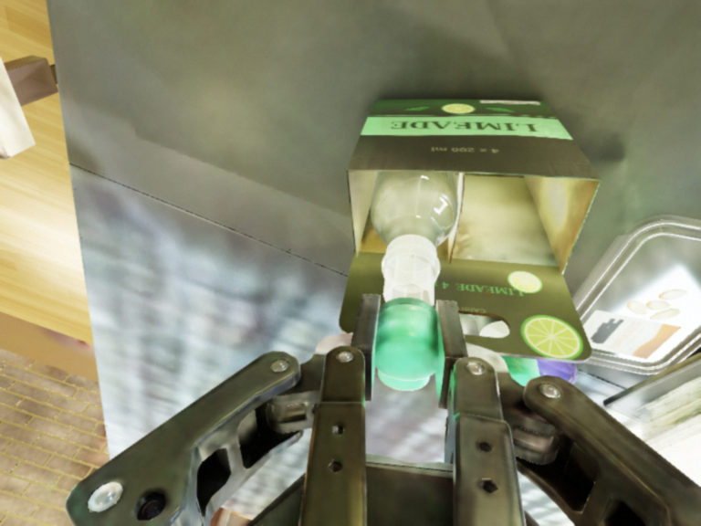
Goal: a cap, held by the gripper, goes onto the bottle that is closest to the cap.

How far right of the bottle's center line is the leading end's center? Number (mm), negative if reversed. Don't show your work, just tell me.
-0.2
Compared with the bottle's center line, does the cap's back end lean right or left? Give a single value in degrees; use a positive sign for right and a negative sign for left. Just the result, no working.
+1
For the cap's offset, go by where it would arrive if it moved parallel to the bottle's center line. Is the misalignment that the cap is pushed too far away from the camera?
Yes
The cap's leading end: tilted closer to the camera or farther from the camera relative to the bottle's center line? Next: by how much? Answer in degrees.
Farther, 1°
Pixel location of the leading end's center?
x=407, y=319
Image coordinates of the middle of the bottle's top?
x=408, y=299
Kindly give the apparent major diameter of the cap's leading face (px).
63 px
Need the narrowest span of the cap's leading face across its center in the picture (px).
43 px
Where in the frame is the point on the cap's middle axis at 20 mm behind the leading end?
x=405, y=360
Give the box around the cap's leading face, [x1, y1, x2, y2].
[376, 296, 439, 340]
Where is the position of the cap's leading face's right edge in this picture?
x=439, y=321
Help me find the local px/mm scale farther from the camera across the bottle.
1.7
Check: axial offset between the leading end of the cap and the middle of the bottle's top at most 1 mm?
No
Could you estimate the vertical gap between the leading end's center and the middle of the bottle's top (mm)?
5.9 mm
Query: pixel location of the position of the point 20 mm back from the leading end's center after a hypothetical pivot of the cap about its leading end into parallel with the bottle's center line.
x=405, y=360
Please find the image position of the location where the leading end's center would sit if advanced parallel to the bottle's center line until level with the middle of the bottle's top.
x=407, y=308
